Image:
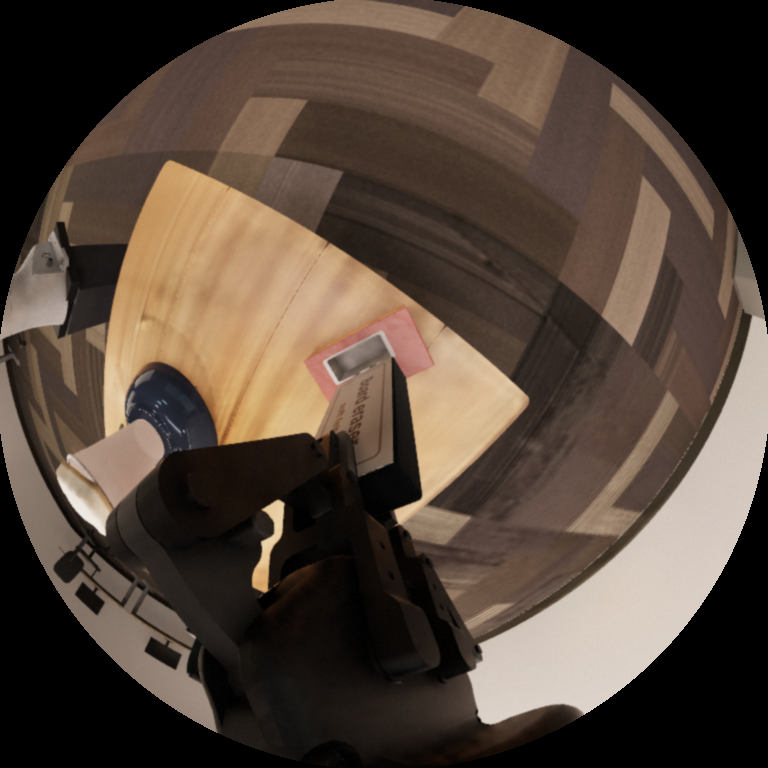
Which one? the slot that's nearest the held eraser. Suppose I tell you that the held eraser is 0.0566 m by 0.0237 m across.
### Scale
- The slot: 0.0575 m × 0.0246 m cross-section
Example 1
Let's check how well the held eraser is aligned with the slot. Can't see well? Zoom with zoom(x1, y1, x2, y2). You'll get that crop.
zoom(260, 280, 480, 500)
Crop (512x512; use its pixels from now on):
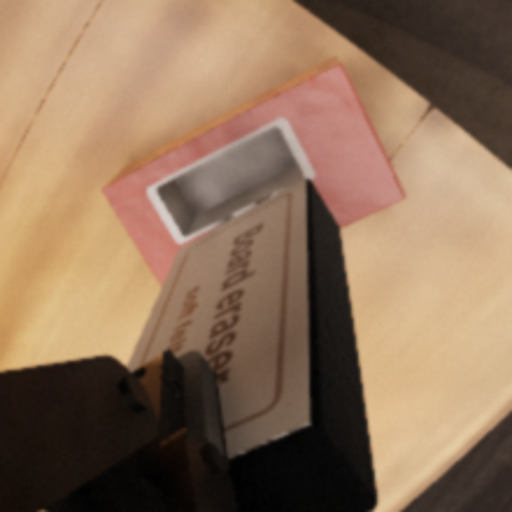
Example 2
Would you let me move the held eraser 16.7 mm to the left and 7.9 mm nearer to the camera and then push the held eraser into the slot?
Not yet. Twist the held eraser 4° clockwise, as seen from its back end. Then make that move, and slide it straight in.
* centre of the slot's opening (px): [228, 183]
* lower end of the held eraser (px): [257, 238]
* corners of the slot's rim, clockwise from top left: [154, 188], [277, 124], [305, 177], [184, 238]
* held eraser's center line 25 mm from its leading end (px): [252, 267]
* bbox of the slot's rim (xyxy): [154, 124, 305, 238]
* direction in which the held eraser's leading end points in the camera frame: [0.02, -0.38, 0.92]
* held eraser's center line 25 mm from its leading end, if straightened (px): [252, 266]
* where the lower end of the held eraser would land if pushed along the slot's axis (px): [262, 212]
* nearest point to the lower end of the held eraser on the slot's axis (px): [219, 206]
